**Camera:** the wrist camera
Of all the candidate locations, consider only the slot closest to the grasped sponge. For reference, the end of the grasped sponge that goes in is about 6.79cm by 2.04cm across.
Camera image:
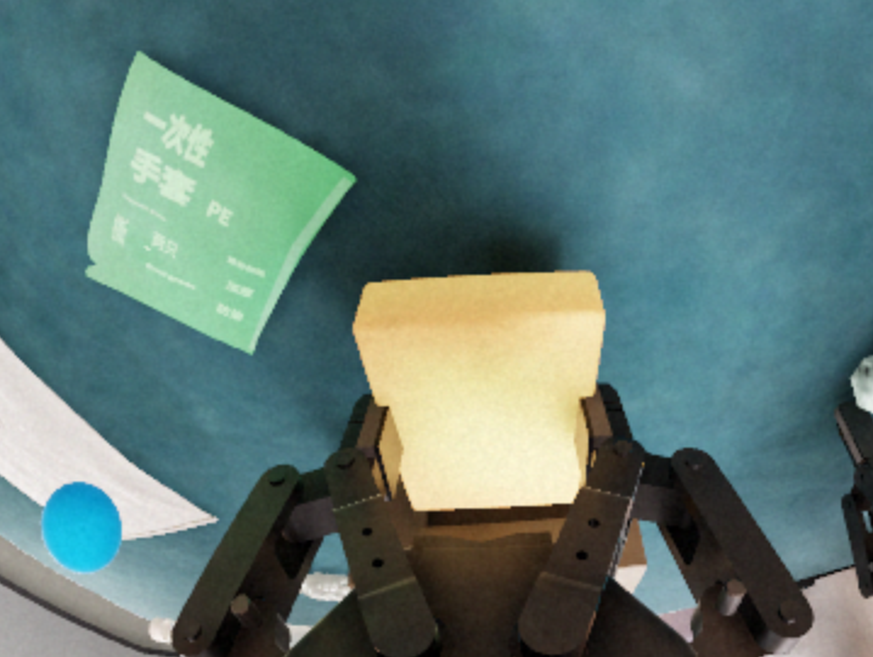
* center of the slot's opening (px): (494, 498)
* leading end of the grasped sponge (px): (494, 487)
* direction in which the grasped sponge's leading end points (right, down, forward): [0.01, 0.64, 0.77]
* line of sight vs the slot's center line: 29 degrees
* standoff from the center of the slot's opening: 13.6 mm
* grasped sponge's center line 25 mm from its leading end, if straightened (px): (489, 454)
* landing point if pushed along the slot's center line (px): (496, 502)
